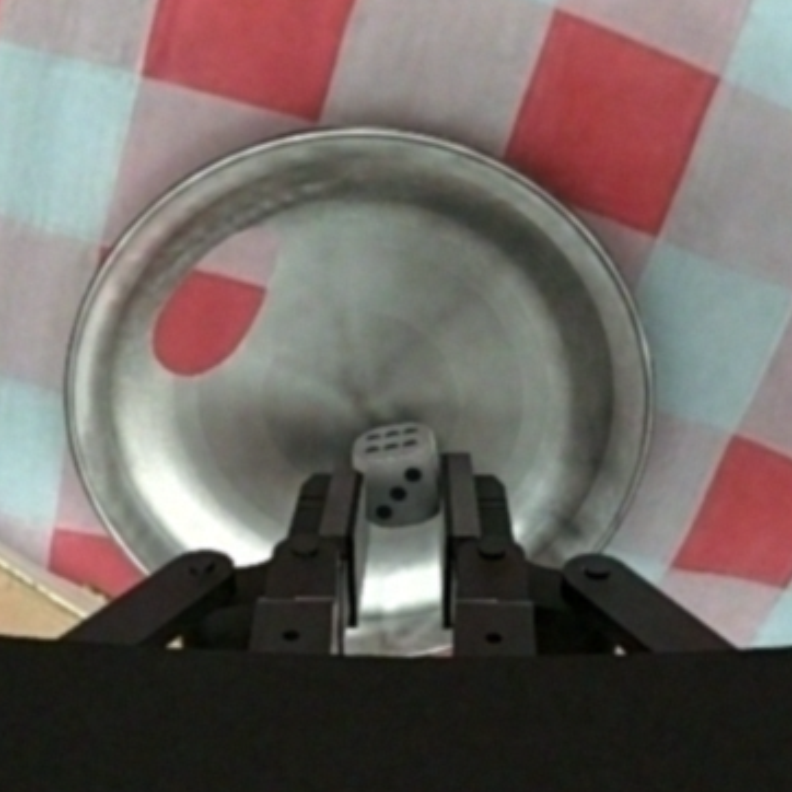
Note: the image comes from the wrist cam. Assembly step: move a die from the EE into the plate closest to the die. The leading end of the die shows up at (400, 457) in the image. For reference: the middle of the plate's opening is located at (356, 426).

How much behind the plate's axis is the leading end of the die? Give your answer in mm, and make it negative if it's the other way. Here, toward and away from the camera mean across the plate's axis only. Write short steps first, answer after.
Leading end at (400, 457), plate at (356, 426)
Gap along the axis ≈ 2.9 mm
Pushed straight in, it lands at (400, 451)
Its miss has a component of 22.9 px away from the viewer
Scale that way ≈ 3.92 px/mm
Offset = 22.9 / 3.92 = 5.8 mm
Final answer: 5.8
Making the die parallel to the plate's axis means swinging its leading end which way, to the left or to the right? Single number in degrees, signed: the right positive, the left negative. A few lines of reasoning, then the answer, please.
Leading end at (400, 457)
10 mm back along its center line: (399, 478)
If it were straight, that would be at (400, 478)
The difference has a component of 1.1 px to the left
At about 4.6 px/mm, that's 1.1 / 4.6 = 0.2 mm
Its rear end leans asin(0.2 / 10) = 1° that way, so its leading end points to the right
Final answer: -1
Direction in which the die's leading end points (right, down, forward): [0.03, -0.42, 0.91]
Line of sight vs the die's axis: 27°
